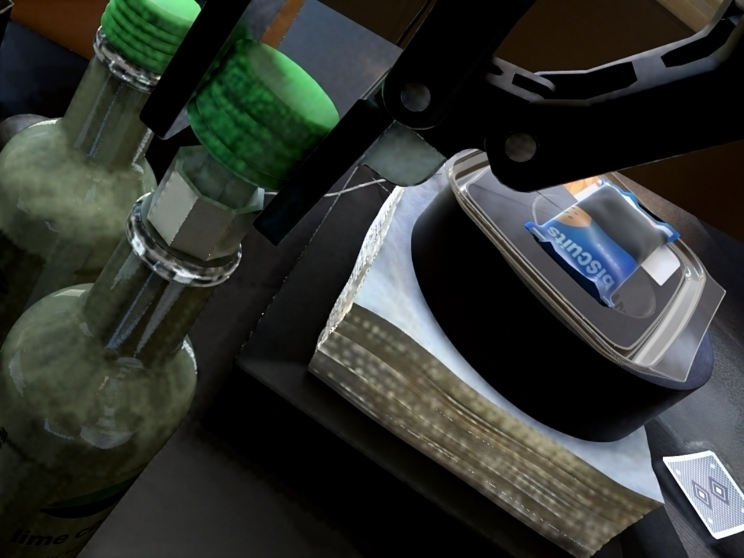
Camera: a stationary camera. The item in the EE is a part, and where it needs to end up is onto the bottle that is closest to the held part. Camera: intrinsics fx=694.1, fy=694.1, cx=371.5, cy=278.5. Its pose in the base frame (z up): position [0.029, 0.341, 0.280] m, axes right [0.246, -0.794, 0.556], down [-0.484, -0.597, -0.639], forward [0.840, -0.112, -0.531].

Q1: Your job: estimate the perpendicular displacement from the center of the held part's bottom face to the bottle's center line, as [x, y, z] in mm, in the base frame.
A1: [-0.1, -0.1, 0.0]
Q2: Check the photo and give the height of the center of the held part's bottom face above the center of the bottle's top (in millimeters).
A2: 8.3 mm
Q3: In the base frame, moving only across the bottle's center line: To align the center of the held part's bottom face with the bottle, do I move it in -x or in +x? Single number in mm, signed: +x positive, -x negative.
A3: -0.1
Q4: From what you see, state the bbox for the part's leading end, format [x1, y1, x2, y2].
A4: [182, 101, 291, 195]
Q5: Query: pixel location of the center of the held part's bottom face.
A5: [239, 147]
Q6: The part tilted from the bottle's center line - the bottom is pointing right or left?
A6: Left
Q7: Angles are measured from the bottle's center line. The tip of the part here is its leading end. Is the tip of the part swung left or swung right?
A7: It's swung left.
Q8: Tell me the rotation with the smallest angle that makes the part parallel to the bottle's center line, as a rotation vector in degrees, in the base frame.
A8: [-6, -7, 0]
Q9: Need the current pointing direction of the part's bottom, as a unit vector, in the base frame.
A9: [-0.11, 0.10, -0.99]
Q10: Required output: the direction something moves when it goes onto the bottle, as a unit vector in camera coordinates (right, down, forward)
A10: [-0.56, 0.64, 0.53]
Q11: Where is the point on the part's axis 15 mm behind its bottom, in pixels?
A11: [285, 91]
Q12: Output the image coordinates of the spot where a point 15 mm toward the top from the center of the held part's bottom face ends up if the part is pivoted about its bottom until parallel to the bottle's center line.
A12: [276, 88]
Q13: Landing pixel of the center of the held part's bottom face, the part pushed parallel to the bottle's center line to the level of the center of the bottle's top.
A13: [221, 177]
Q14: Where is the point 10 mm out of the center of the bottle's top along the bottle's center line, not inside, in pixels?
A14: [243, 141]
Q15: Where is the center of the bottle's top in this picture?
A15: [221, 178]
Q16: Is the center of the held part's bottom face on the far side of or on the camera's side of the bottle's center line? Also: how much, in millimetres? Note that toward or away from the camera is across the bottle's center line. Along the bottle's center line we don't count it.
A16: Far side, 0.1 mm
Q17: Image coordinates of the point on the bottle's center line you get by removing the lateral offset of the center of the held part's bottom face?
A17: [239, 148]
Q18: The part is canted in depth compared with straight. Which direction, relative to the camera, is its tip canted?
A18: Toward the camera
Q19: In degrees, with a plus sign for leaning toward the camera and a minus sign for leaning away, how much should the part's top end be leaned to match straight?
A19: +6°
